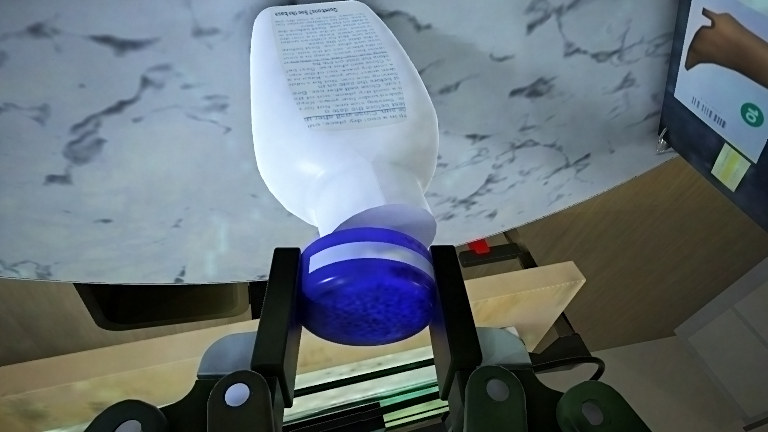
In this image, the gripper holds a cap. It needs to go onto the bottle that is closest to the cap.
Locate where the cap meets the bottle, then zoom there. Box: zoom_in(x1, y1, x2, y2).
zoom_in(190, 110, 480, 400)
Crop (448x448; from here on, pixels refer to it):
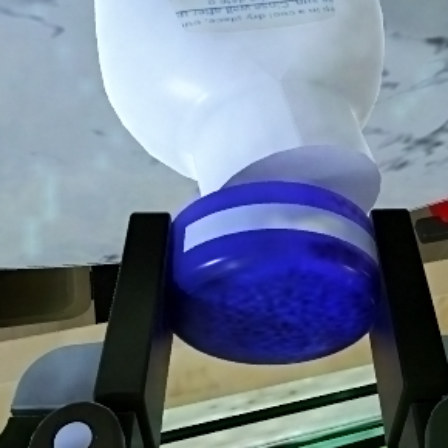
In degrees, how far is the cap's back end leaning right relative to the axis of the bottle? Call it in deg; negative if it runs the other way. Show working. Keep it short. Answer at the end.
Leading end at (271, 246)
10 mm back along its center line: (272, 291)
If it were straight, that would be at (284, 291)
The difference has a component of 11.8 px left
At about 5.49 px/mm, that's 11.8 / 5.49 = 2.1 mm
Its back end leans asin(2.1 / 10) = 12° that way, so its leading end points right
Answer: -12
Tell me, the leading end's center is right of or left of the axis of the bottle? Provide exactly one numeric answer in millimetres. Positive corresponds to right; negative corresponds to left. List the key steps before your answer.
Leading end at (271, 246), bottle at (296, 207)
Gap along the axis ≈ 8.2 mm
Pushed straight on, it lands at (262, 213)
Its miss has a component of 34.6 px left
Scale that way ≈ 4.96 px/mm
Offset = 34.6 / 4.96 = 7.0 mm
Answer: -7.0
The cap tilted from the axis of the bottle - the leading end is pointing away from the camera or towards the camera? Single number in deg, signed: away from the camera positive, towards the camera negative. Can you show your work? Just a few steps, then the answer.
If it were straight, the cap would be seen about 58° from end-on
It's seen about 55° from end-on
Its back end leans 58 - 55 = 3° towards the camera, so its leading end points away from the camera
Answer: 3
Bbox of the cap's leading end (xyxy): [166, 179, 375, 299]
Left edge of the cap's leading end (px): (171, 259)
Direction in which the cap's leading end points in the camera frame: [-0.04, -0.74, 0.67]
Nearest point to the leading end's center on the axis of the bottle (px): (307, 239)
